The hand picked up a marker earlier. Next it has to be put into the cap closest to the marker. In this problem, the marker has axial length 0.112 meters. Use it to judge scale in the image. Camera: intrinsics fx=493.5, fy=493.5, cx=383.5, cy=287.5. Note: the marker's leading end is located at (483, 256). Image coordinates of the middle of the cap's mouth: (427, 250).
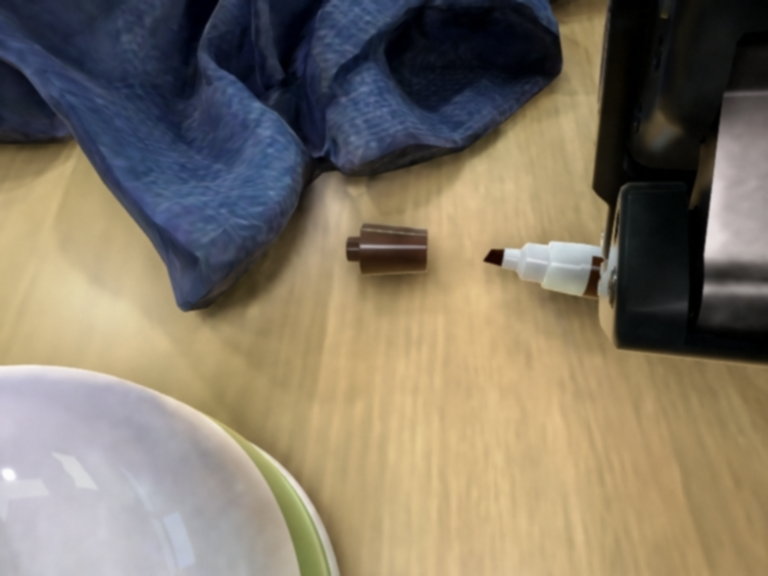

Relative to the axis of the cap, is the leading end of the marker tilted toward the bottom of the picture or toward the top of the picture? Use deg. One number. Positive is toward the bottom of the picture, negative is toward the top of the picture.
-8
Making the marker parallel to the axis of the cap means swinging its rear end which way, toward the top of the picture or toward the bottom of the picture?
up
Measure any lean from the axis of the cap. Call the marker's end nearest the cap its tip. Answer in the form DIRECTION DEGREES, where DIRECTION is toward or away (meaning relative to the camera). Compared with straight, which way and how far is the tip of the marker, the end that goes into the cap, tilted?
away 7
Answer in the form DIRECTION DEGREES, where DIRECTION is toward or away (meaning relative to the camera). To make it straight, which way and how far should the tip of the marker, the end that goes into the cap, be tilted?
toward 7
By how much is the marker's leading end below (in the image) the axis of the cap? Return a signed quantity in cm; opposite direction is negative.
0.16
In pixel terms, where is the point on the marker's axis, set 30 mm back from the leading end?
(575, 270)
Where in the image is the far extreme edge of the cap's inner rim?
(427, 250)
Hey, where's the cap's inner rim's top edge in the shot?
(427, 230)
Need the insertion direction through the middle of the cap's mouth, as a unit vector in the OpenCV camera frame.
[-1.00, -0.03, 0.09]
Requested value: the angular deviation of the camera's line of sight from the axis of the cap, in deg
90°
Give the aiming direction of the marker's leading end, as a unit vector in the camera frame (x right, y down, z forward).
[-0.97, -0.17, 0.19]
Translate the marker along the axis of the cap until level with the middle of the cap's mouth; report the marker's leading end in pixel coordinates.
(426, 255)
